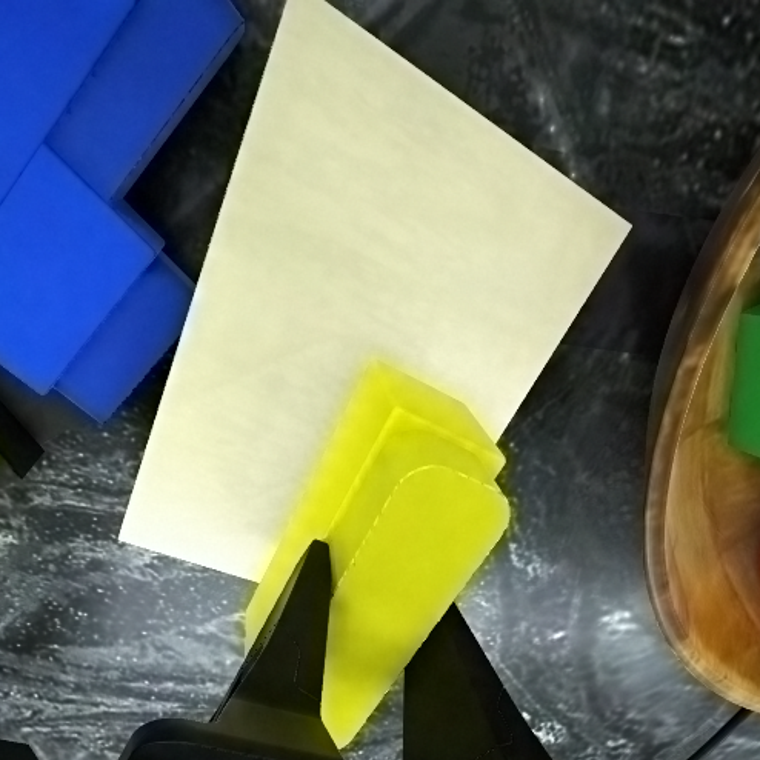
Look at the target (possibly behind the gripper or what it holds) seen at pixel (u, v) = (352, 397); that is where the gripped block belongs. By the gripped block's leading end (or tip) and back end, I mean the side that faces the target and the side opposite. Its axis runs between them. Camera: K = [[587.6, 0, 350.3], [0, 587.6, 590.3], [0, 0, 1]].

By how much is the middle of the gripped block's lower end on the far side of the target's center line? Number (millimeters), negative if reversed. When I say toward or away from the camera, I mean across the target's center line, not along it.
26.5
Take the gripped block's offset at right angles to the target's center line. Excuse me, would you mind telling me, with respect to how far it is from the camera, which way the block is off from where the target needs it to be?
Too far from the camera
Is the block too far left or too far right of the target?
left
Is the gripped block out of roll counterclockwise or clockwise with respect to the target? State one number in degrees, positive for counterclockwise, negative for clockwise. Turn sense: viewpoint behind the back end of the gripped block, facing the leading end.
0
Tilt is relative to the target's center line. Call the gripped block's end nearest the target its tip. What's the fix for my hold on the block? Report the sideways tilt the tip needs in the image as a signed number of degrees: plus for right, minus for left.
-3°
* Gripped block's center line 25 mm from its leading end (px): [354, 560]
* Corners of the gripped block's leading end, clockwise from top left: [372, 356], [467, 404], [326, 635], [245, 610]
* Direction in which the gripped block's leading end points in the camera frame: [-0.11, -0.60, 0.79]
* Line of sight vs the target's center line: 20 degrees
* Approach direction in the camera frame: [-0.16, -0.58, 0.80]
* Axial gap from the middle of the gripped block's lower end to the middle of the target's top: 25.5 mm
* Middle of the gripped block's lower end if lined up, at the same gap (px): [366, 425]
